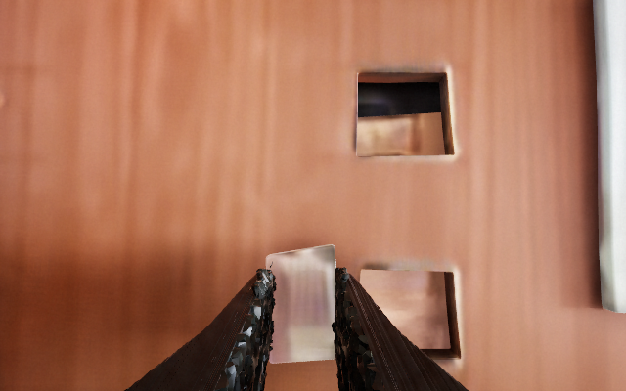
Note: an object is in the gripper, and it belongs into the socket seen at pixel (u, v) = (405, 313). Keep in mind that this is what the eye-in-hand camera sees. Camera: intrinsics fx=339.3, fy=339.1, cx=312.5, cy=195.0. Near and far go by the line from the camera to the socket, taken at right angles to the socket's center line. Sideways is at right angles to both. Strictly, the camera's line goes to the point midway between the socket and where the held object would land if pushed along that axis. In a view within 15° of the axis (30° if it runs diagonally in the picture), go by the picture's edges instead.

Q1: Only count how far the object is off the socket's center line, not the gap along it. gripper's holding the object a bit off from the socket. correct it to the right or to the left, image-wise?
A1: to the right
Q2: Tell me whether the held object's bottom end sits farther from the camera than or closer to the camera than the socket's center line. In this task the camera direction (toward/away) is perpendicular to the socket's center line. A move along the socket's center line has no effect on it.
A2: Closer
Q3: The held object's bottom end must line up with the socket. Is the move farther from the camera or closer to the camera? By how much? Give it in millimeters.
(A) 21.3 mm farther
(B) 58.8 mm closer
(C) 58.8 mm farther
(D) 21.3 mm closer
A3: A
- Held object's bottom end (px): (302, 300)
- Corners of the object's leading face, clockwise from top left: (263, 250), (333, 243), (343, 351), (272, 357)
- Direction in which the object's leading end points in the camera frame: [-0.01, 0.09, 1.00]
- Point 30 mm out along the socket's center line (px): (435, 346)
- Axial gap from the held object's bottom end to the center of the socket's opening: 12.2 mm
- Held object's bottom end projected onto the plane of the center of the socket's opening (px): (304, 291)
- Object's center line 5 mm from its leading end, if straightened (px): (302, 304)
